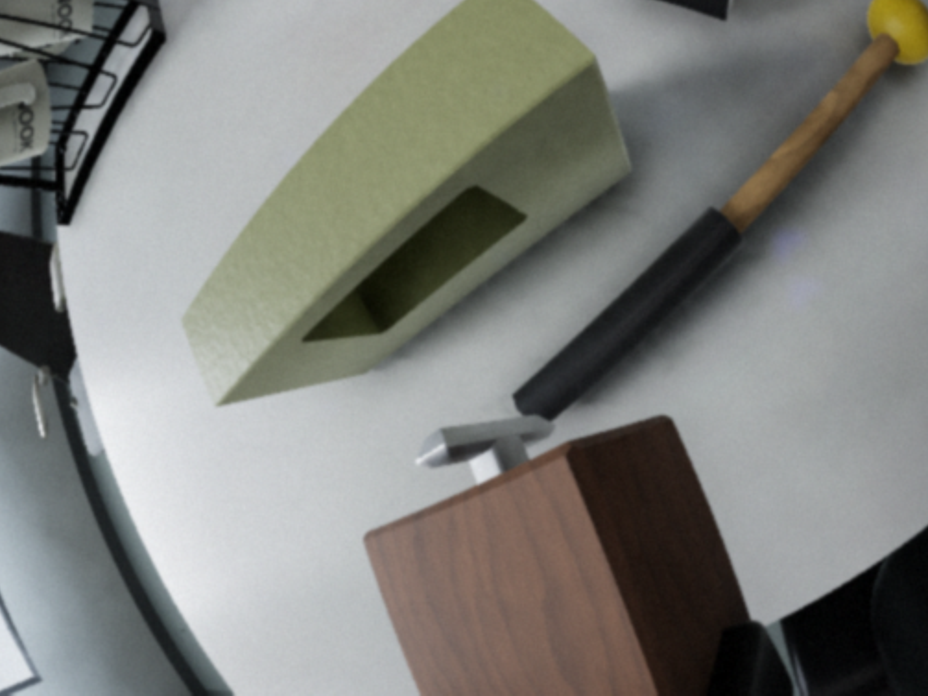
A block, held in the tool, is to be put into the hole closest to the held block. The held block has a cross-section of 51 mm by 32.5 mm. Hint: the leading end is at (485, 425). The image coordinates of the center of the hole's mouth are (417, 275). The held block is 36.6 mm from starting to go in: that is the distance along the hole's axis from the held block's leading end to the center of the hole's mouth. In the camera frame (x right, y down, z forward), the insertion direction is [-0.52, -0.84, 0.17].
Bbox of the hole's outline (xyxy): [297, 183, 529, 343]
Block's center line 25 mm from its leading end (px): (537, 560)
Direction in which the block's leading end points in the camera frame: [-0.34, -0.86, 0.38]
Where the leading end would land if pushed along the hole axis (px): (384, 256)

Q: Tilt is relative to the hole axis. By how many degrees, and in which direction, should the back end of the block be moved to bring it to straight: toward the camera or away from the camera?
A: 12.5°, away from the camera

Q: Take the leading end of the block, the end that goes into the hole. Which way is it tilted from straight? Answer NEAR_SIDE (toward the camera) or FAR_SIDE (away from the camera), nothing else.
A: FAR_SIDE

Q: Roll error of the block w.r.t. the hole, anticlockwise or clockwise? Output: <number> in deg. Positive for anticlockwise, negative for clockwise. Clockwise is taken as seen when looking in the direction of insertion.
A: 14.2

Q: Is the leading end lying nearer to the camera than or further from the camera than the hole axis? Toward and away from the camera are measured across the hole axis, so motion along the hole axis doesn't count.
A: Nearer

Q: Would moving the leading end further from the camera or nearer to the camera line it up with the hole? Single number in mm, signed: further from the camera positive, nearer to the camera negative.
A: 19

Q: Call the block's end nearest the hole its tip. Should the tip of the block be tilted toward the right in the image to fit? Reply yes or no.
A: no

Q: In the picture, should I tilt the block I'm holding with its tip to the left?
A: Yes
